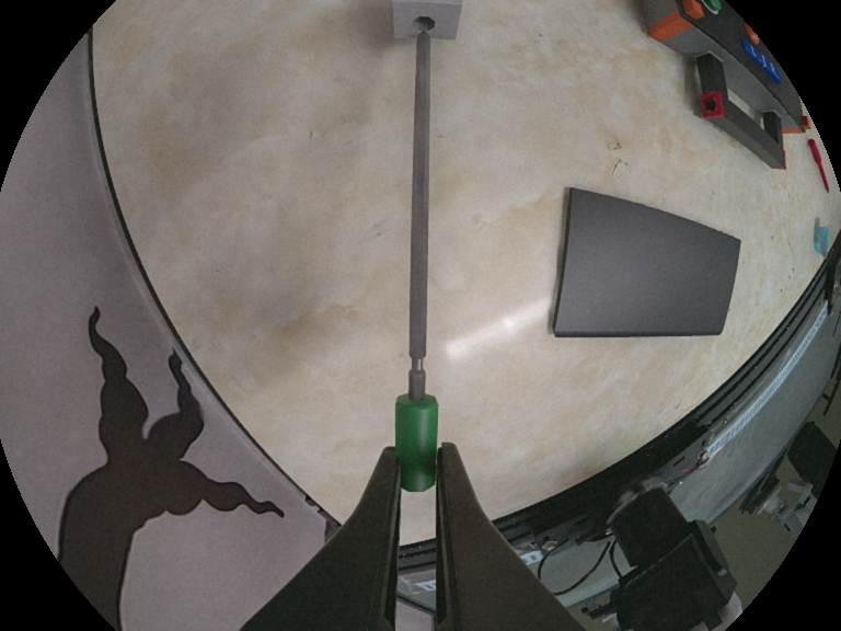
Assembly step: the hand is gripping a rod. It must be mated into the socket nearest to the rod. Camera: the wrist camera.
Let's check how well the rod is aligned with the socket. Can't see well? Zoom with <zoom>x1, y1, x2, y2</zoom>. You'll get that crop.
<zoom>360, 0, 470, 110</zoom>
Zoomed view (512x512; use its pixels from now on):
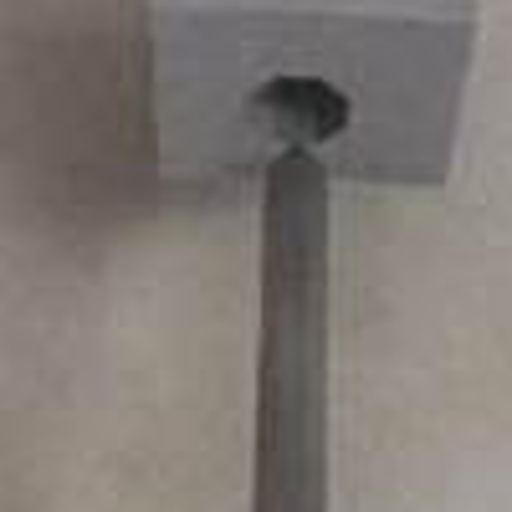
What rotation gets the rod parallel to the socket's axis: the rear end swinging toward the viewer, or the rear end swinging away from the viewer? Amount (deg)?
0.6 degrees away
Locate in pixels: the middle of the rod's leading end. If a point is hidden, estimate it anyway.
(296, 151)
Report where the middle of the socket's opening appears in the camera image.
(296, 112)
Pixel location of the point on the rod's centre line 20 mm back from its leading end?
(293, 306)
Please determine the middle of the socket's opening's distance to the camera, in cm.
13.5 cm
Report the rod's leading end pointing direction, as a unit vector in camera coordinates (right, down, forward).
[0.02, -1.00, -0.08]
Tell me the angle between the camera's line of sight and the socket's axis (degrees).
39.9
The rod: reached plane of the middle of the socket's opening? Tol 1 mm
No
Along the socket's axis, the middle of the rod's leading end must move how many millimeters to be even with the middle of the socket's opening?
3.6 mm
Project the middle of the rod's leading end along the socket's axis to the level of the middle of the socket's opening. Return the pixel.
(297, 126)
